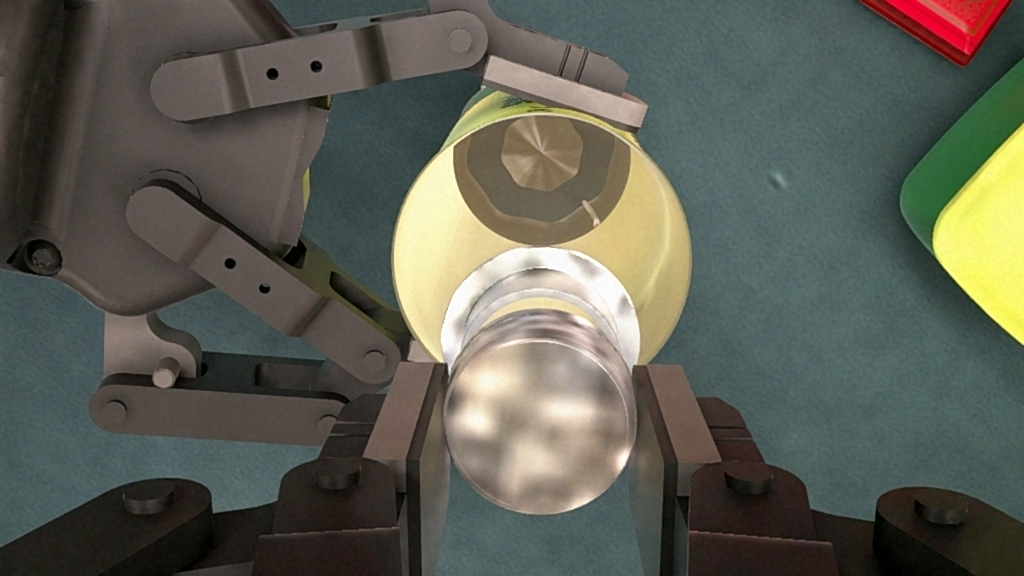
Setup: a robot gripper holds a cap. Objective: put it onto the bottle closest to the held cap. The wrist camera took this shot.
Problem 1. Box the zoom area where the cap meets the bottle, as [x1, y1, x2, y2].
[360, 200, 700, 540]
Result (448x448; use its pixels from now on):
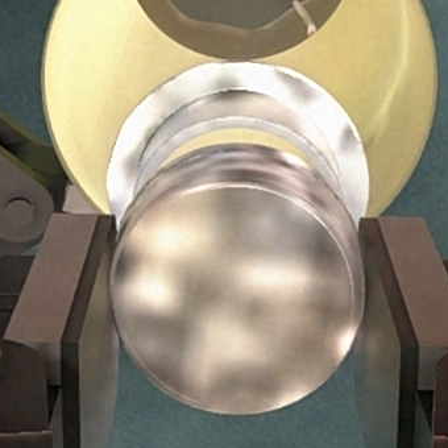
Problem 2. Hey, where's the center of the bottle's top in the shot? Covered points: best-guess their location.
(237, 219)
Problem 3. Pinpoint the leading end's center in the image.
(237, 262)
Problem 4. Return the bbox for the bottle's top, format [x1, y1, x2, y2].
[130, 115, 345, 318]
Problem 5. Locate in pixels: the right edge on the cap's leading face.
(361, 260)
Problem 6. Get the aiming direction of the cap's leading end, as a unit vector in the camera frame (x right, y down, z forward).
[0.03, -0.21, 0.98]
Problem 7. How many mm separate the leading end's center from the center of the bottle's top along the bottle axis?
3.5 mm
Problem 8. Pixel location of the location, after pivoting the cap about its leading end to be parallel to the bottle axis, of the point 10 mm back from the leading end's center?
(238, 297)
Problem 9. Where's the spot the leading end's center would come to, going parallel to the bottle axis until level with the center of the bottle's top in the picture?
(237, 250)
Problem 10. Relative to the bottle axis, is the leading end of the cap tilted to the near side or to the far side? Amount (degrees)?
Far side, 4°
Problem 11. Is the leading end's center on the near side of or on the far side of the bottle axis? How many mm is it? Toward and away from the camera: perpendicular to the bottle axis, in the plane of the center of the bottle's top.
Far side, 3.8 mm
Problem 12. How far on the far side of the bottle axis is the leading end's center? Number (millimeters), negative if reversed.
3.8
